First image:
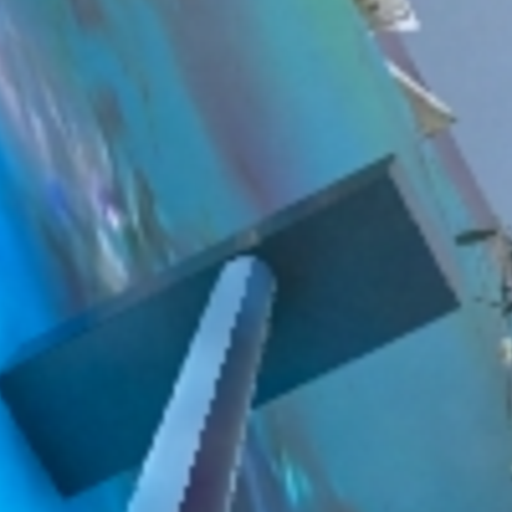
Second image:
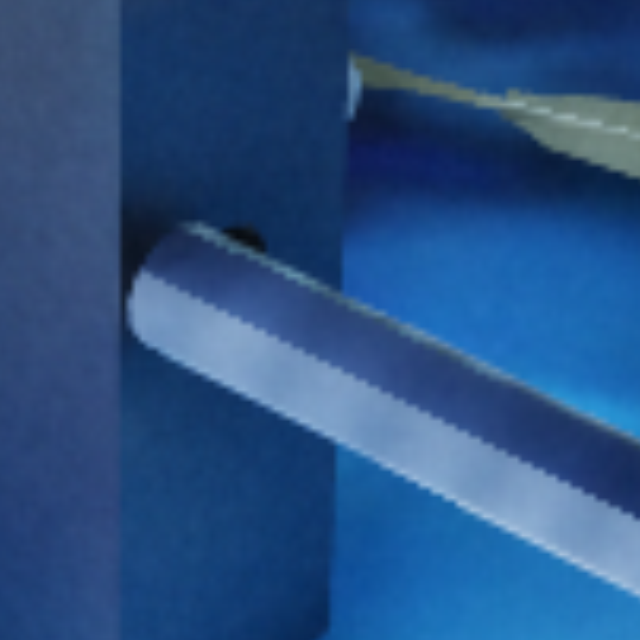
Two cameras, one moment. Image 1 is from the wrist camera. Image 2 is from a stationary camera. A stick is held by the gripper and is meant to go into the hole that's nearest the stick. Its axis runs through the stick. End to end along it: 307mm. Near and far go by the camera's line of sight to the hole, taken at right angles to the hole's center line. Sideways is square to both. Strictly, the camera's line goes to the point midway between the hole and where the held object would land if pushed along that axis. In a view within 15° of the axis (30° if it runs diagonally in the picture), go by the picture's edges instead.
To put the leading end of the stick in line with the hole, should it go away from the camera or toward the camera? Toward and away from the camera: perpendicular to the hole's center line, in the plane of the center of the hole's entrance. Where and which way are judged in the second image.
away
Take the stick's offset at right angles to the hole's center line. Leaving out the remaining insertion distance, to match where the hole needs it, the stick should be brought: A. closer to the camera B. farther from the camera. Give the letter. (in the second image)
B
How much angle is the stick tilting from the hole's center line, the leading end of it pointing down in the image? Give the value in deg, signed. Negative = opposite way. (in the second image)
+3
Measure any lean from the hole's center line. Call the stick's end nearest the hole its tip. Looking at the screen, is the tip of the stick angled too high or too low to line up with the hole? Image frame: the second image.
Too low
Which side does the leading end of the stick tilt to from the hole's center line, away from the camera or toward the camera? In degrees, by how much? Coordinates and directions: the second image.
away, 4°
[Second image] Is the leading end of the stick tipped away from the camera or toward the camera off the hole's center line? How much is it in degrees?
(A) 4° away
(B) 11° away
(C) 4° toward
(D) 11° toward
A
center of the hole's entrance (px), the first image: (238, 321)
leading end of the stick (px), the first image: (246, 283)
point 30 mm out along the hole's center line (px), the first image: (212, 373)
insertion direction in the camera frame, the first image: [0.03, -0.21, 0.98]
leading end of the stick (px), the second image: (172, 284)
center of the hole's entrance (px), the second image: (214, 294)
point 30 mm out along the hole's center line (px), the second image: (504, 463)
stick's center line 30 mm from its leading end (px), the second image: (464, 429)
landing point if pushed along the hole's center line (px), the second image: (167, 281)
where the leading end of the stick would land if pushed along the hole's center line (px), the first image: (247, 282)
